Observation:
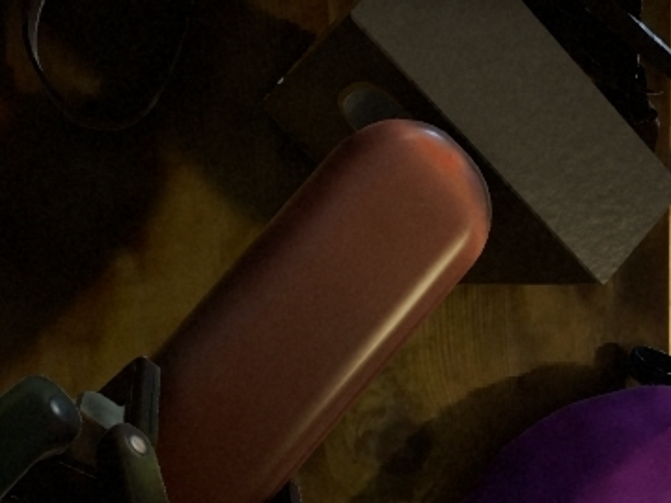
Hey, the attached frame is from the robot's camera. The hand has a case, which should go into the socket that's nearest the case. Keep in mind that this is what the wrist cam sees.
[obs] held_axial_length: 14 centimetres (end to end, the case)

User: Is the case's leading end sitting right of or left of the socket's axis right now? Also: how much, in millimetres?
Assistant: 9 mm right

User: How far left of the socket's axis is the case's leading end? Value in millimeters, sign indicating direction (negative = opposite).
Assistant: -9

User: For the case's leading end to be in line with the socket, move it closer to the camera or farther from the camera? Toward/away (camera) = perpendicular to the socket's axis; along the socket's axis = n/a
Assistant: Farther

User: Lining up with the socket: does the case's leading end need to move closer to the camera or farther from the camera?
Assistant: Farther

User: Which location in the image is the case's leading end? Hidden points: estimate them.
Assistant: [449, 152]

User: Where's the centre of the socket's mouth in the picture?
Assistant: [410, 154]

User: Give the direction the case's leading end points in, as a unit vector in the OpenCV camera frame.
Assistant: [0.66, -0.75, 0.05]

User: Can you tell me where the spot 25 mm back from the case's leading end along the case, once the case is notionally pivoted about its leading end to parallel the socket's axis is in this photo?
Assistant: [392, 218]

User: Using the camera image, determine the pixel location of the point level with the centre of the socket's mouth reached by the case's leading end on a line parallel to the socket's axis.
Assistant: [458, 143]
